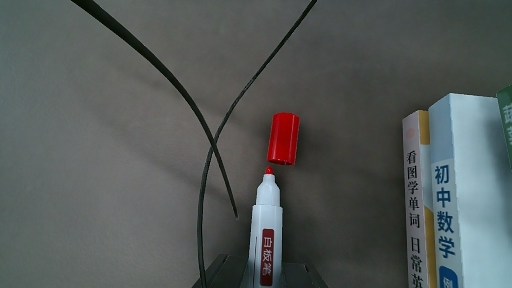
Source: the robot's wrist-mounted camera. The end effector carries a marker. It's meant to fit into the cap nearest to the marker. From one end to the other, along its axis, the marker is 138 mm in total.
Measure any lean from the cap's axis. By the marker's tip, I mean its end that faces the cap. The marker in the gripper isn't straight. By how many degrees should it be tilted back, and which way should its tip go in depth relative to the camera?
10.7°, tip toward the camera
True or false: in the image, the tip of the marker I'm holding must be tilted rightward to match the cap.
True
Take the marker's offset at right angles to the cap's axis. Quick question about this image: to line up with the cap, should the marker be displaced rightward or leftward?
It should be displaced rightward.
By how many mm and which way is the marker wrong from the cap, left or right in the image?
6.2 mm left
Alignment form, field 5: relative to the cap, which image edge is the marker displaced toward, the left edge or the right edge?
Left edge
